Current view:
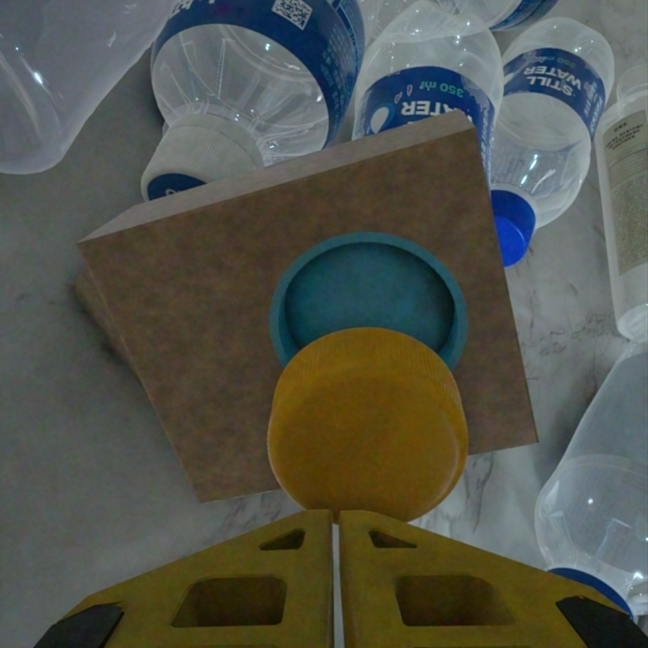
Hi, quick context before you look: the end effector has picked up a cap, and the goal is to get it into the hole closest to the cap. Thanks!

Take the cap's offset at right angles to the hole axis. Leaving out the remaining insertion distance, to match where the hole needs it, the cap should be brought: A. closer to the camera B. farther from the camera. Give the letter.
A
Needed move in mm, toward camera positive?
7 mm
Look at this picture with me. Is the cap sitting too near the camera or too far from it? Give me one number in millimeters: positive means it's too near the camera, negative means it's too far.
-7 mm
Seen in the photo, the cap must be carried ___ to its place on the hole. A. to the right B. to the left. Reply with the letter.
B
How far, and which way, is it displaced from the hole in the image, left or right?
1 mm right
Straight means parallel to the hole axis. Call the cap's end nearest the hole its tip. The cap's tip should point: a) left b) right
b
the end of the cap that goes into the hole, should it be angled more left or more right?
right
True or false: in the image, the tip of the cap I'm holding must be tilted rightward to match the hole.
True
